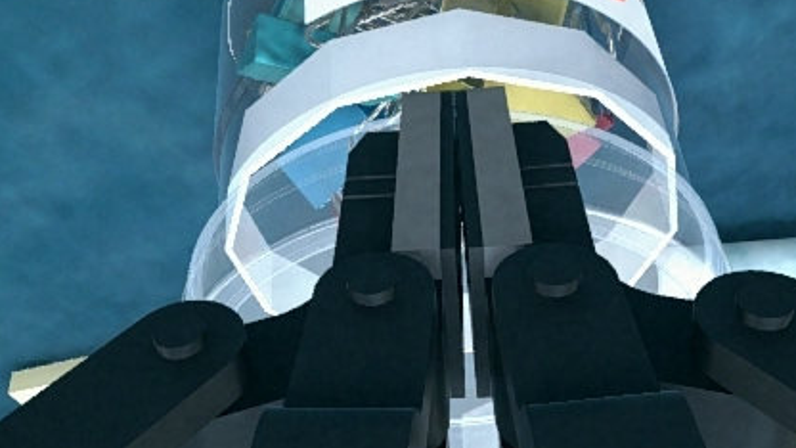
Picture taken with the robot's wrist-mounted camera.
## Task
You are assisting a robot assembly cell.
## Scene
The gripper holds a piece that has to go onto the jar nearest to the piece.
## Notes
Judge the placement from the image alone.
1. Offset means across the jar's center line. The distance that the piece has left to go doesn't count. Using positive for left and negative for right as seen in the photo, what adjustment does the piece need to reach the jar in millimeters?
-2 mm
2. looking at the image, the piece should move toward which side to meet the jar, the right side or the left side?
the right side
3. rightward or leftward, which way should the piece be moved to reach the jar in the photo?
rightward
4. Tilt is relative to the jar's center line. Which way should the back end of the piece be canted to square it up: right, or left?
It should be canted right.
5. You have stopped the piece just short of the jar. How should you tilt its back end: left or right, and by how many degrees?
Right, 2°
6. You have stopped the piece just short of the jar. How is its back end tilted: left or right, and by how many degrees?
Left, 2°
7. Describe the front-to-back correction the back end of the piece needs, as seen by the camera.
Leaning away from the camera
